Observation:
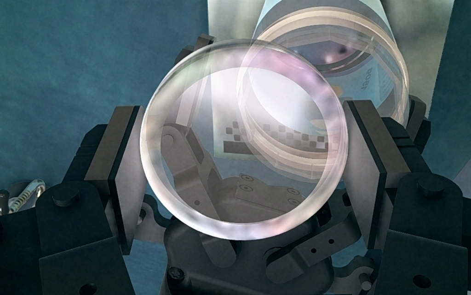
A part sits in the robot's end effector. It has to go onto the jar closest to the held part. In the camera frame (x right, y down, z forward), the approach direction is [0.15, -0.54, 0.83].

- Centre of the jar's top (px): x=319, y=112
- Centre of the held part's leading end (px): x=243, y=137
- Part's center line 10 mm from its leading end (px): x=244, y=149
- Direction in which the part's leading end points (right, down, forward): [-0.02, -0.35, 0.94]
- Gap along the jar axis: 15 mm
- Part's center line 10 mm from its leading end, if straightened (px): x=238, y=156
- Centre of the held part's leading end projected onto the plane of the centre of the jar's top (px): x=250, y=112

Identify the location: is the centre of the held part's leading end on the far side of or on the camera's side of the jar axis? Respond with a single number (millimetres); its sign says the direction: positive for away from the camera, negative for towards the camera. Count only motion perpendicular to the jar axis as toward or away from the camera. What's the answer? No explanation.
+3

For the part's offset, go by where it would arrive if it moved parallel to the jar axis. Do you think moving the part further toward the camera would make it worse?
No

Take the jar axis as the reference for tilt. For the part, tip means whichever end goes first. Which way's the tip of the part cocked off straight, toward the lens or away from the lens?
Away

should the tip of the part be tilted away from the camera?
no

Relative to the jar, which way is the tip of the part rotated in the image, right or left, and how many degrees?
Left, 8 degrees

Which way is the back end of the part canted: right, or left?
It's canted right.
